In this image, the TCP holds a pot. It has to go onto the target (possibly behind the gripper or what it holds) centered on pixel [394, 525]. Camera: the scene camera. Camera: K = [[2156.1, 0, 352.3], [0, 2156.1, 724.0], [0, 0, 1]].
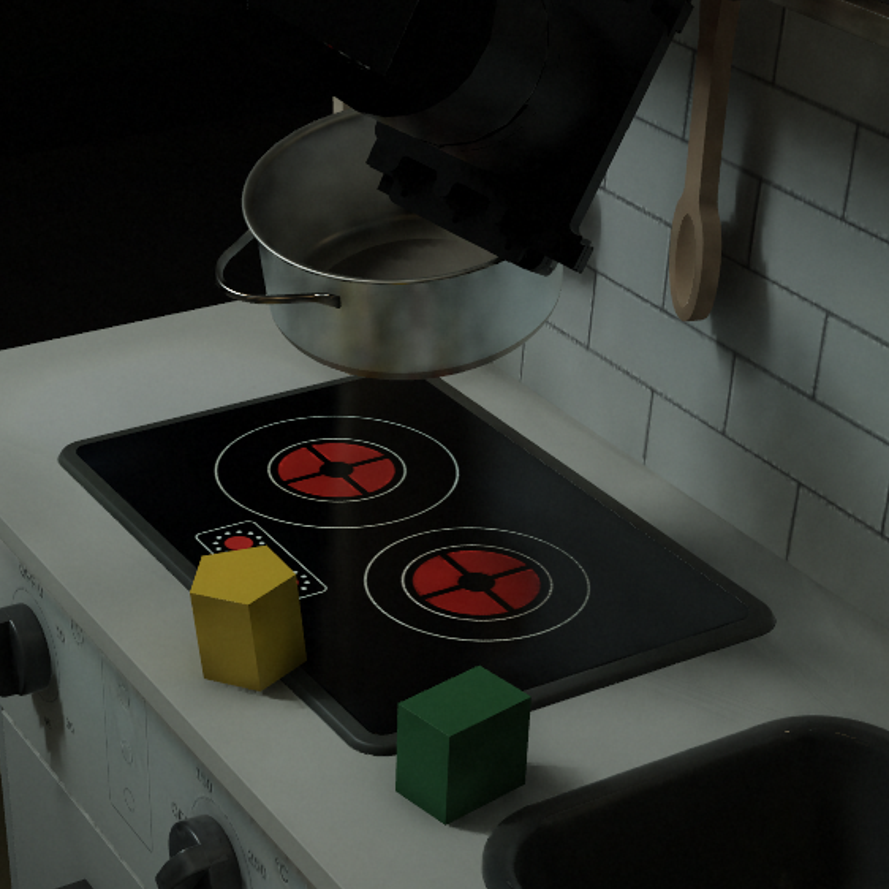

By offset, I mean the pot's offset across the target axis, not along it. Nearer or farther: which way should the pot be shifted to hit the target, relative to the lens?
Farther

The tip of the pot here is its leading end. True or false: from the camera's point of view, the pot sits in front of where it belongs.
True

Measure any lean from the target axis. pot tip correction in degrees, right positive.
-5

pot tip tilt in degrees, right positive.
5

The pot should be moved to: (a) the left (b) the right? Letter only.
a

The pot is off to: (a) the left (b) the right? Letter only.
b

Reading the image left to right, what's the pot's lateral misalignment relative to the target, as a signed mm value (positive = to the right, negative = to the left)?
+6 mm

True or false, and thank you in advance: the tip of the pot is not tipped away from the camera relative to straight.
False

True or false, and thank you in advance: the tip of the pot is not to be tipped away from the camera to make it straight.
True
